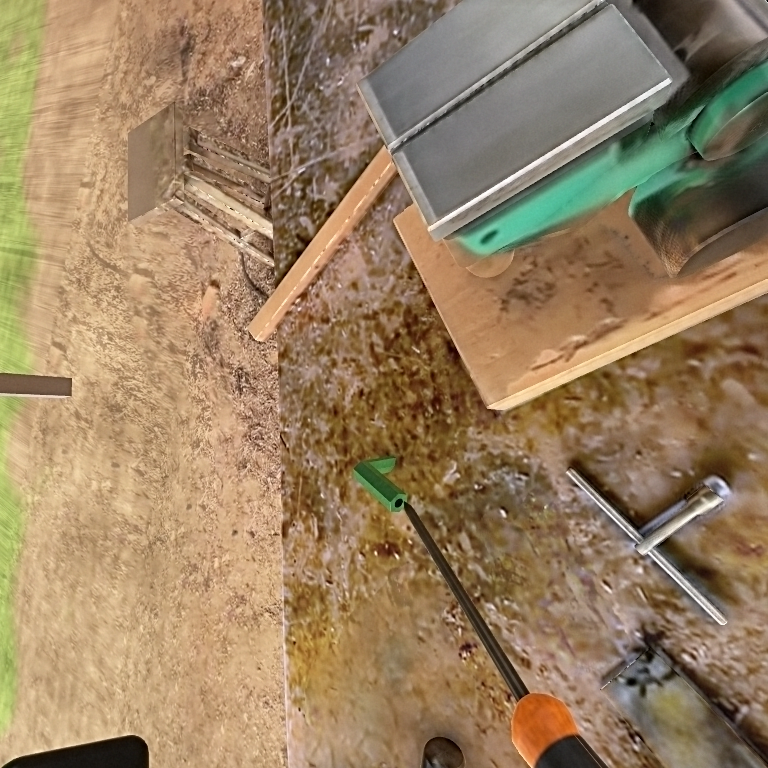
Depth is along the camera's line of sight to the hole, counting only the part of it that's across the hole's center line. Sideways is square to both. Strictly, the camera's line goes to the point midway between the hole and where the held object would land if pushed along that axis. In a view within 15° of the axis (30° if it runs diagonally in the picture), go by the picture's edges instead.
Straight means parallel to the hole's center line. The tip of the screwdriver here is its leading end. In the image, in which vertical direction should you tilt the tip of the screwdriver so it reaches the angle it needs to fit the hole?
Down
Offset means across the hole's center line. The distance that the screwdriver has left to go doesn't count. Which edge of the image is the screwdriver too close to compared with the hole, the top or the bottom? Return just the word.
top
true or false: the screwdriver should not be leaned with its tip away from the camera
true
